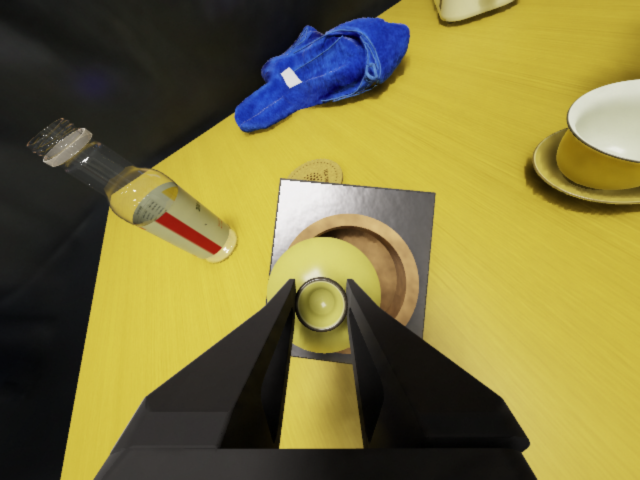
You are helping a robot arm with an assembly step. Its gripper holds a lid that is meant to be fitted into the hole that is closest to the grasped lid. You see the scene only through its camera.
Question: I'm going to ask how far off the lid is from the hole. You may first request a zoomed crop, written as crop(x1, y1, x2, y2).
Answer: crop(180, 100, 510, 430)
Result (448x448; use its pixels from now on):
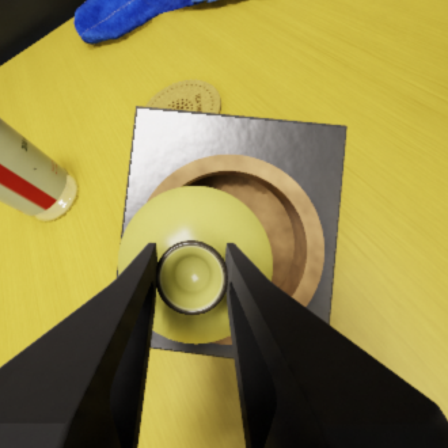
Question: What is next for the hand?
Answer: Move the lid 17 mm right and 7 mm toward the top of the picture. Then slide it straight in.
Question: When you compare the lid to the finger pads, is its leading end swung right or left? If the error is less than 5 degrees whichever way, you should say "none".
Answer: none
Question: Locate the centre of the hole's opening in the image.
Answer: (228, 248)
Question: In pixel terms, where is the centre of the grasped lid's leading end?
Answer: (194, 262)
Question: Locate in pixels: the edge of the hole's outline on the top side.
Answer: (227, 170)
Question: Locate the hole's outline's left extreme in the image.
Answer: (150, 247)
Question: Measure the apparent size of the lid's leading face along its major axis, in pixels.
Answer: 156 px
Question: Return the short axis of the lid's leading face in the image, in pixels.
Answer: 153 px
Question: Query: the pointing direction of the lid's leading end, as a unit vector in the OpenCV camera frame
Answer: [0.05, 0.07, 1.00]
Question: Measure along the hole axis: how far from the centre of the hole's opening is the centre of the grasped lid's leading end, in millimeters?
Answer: Hard to tell from nearly end-on: about 0 to 5 mm. A look from the side would help.
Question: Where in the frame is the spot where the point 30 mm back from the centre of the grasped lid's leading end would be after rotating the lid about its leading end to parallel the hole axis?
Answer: (192, 278)
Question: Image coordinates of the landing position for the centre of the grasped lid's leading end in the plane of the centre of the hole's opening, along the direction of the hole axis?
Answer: (194, 262)
